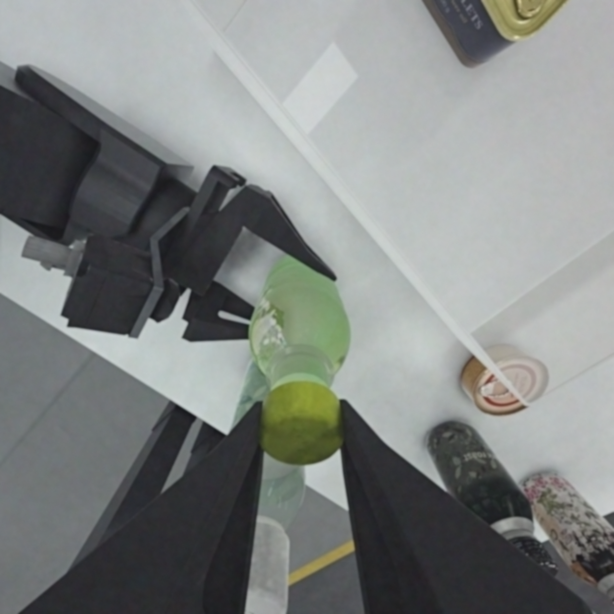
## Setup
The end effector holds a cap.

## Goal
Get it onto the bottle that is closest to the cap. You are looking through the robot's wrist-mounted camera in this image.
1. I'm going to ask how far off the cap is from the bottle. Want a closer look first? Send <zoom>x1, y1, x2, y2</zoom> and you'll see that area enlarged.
<zoom>240, 330, 380, 470</zoom>
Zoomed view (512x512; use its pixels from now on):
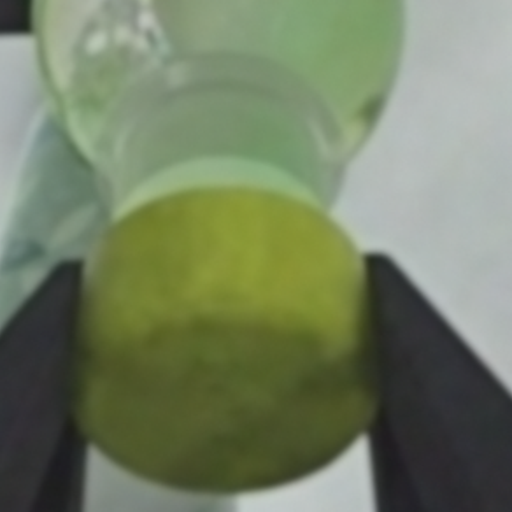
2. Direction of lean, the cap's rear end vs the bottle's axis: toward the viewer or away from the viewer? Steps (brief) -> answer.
Leading end at [225, 290]
10 mm back along its center line: [224, 375]
If it were straight, that would be at [226, 367]
The difference has a component of 7.9 px away from the viewer
At about 7.61 px/mm, that's 7.9 / 7.61 = 1.0 mm
Its rear end leans asin(1.0 / 10) = 6° that way, so its leading end points toward the viewer
Final answer: away
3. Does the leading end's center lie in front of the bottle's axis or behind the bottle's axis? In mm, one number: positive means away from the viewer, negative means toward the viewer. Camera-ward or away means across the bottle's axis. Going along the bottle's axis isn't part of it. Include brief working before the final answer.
Leading end at [225, 290], bottle at [221, 249]
Gap along the axis ≈ 8.2 mm
Pushed straight on, it lands at [224, 237]
Its miss has a component of 11.9 px toward the viewer
Scale that way ≈ 6.92 px/mm
Offset = 11.9 / 6.92 = 1.7 mm
Final answer: -1.7
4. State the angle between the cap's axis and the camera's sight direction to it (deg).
50 degrees
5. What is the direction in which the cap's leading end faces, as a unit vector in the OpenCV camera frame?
[-0.02, -0.49, 0.87]
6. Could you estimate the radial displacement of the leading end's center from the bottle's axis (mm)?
1.7 mm
